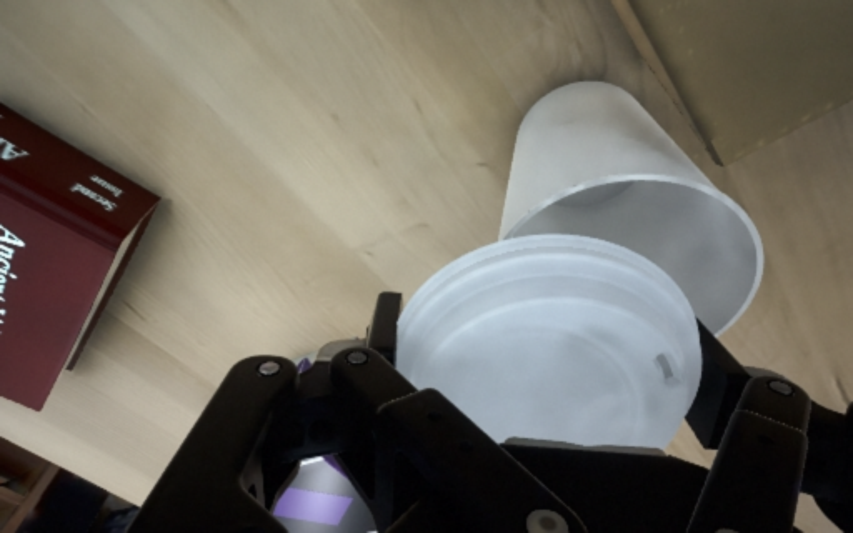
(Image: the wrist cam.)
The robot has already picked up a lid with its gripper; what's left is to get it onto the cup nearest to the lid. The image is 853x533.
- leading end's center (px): (539, 369)
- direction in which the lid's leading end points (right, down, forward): [0.05, -0.49, 0.87]
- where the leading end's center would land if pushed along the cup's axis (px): (535, 307)
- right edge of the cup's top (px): (764, 268)
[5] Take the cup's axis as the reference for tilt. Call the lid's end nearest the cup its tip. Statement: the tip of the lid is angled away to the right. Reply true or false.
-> false
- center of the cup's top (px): (617, 288)
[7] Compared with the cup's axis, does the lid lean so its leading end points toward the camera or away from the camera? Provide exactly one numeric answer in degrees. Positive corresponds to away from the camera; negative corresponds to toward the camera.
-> 9
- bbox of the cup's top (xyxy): [486, 174, 763, 371]
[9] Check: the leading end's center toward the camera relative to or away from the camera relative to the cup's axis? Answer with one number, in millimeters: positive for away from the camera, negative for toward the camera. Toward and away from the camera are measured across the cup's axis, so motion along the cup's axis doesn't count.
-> 3.4
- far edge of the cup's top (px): (625, 371)
